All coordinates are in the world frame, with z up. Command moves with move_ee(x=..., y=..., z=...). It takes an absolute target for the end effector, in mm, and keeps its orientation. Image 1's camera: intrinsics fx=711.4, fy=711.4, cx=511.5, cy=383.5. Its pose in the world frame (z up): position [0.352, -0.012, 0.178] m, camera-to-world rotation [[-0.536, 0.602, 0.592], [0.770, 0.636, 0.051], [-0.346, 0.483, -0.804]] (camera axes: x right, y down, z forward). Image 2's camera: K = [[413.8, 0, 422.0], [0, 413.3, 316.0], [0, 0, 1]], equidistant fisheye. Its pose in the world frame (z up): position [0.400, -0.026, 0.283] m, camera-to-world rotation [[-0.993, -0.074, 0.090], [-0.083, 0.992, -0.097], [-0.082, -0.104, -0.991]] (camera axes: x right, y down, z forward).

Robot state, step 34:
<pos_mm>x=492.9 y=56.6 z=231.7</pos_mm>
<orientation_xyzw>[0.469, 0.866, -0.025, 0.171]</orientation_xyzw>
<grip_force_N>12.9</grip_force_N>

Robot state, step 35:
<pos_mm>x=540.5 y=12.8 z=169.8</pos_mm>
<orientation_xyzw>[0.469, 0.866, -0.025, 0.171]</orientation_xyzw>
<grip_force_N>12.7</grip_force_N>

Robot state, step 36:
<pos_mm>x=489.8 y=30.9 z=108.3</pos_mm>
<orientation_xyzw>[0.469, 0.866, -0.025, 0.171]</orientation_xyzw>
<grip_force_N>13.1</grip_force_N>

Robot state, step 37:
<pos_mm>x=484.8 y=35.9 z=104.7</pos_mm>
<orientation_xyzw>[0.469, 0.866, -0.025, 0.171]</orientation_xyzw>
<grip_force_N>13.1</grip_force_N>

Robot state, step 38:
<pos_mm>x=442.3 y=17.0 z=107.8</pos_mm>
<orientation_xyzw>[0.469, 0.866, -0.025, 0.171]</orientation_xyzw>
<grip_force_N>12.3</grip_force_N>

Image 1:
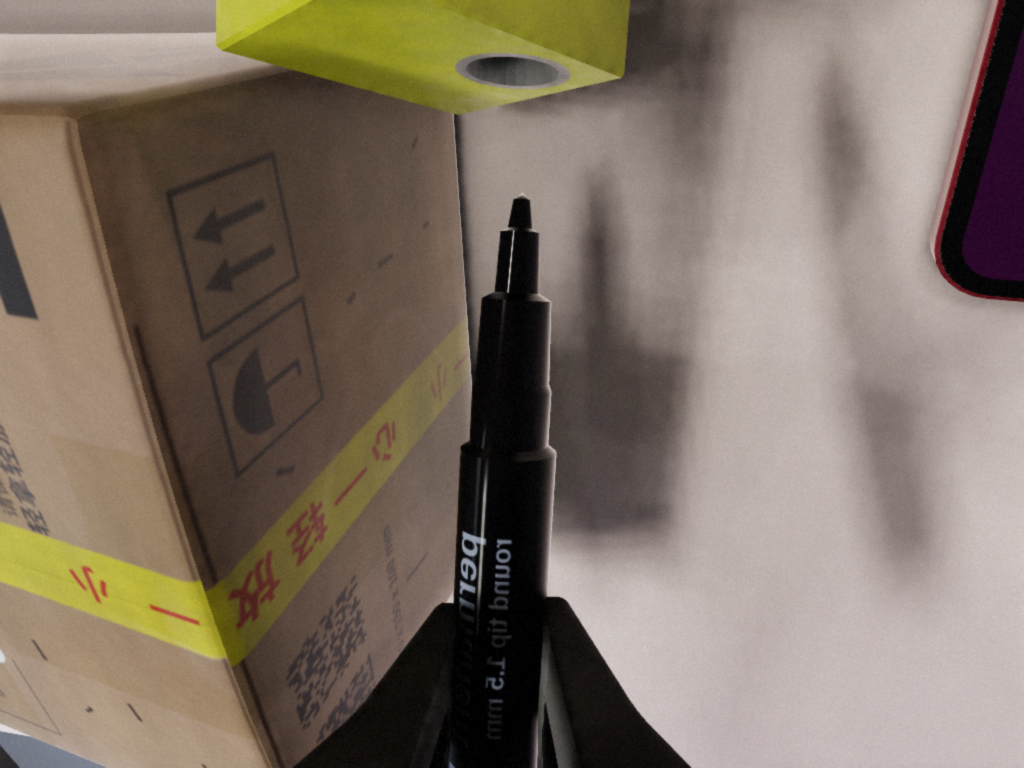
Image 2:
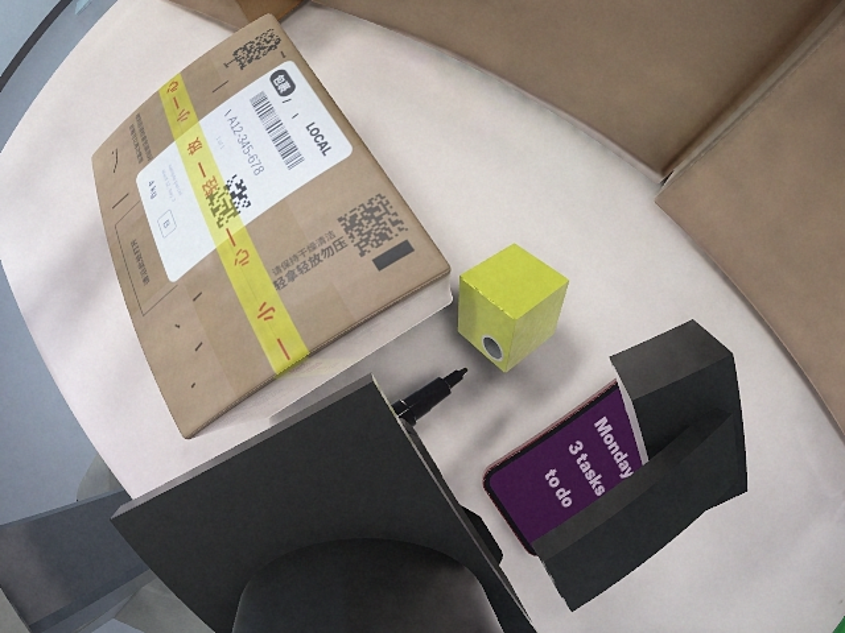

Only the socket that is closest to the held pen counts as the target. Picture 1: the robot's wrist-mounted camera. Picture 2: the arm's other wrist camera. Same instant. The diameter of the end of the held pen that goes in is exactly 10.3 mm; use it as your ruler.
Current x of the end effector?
442.3 mm

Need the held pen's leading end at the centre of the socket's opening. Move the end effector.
move_ee(x=431.1, y=6.4, z=105.4)

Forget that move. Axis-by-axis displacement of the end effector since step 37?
x=-42.5 y=-18.9 z=3.1
